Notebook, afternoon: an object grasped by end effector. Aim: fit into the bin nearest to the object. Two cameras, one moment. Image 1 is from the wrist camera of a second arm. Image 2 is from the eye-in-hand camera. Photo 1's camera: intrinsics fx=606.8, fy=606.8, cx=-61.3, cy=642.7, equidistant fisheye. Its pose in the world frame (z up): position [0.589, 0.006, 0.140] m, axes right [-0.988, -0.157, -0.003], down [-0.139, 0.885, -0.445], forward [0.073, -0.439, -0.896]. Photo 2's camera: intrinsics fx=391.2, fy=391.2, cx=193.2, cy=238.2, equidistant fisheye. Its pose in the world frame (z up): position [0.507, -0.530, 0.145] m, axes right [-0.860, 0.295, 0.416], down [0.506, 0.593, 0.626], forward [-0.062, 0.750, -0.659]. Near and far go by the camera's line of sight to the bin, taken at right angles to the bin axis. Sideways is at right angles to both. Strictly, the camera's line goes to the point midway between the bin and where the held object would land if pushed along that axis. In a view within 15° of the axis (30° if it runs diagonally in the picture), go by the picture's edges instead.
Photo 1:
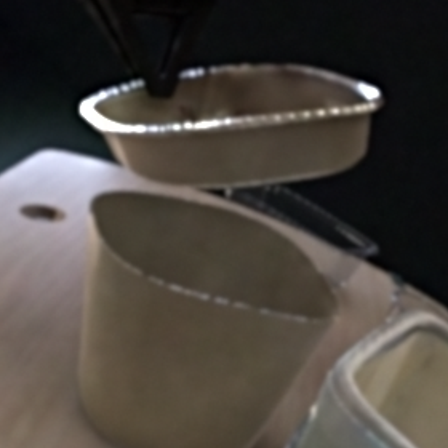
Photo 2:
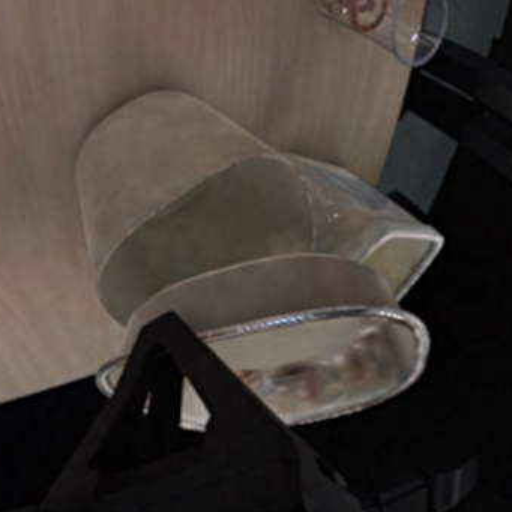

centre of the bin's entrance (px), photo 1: (216, 244)
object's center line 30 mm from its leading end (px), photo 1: (225, 99)

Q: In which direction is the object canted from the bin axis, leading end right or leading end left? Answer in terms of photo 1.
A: right

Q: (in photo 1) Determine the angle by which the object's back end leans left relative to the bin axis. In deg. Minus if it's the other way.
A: 24
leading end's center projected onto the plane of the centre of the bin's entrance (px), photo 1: (212, 235)
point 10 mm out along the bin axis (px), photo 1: (221, 230)
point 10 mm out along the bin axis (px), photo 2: (229, 278)
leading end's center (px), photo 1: (237, 149)
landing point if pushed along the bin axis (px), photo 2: (216, 256)
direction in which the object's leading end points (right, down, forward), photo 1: [0.42, 0.49, 0.77]
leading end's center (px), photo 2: (267, 330)
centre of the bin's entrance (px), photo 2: (221, 267)

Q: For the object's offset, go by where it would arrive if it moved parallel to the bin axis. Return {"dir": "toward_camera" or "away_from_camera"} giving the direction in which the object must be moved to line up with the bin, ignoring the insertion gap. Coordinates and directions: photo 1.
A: {"dir": "toward_camera"}

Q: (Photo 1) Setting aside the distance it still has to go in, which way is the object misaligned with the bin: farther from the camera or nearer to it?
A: Farther
